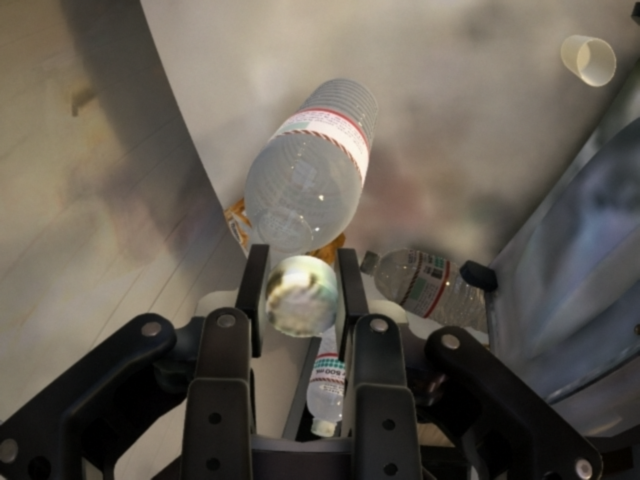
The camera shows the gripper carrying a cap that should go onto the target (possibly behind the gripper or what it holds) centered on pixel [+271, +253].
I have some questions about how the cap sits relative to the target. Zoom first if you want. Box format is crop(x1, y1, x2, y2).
crop(180, 150, 450, 420)
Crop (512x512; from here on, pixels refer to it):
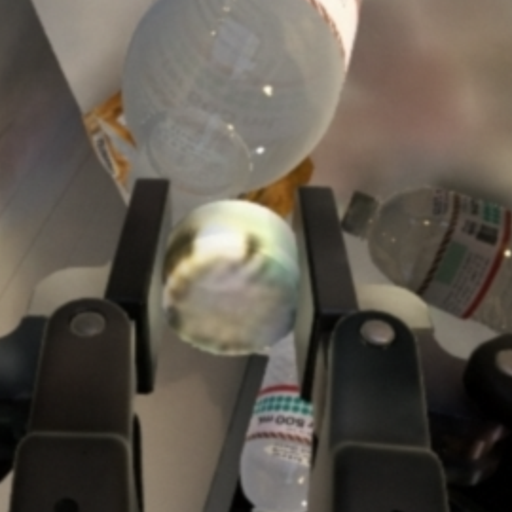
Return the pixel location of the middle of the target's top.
(174, 195)
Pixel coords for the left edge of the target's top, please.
(126, 175)
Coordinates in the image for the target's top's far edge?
(163, 225)
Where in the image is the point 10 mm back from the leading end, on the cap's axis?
(231, 290)
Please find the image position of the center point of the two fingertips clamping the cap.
(233, 220)
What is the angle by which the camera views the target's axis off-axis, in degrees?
50°
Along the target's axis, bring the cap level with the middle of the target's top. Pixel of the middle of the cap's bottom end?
(256, 192)
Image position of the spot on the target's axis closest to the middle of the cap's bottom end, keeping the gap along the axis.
(143, 260)
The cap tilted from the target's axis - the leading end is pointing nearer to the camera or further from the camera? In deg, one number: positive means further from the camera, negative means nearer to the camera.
23
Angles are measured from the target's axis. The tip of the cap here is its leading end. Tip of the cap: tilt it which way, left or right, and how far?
7° to the right
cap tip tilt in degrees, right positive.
-7
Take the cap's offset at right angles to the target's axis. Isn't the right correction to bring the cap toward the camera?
No
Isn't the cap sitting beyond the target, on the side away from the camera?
No
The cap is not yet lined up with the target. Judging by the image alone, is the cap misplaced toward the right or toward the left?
Toward the right
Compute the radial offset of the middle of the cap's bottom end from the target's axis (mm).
21 mm
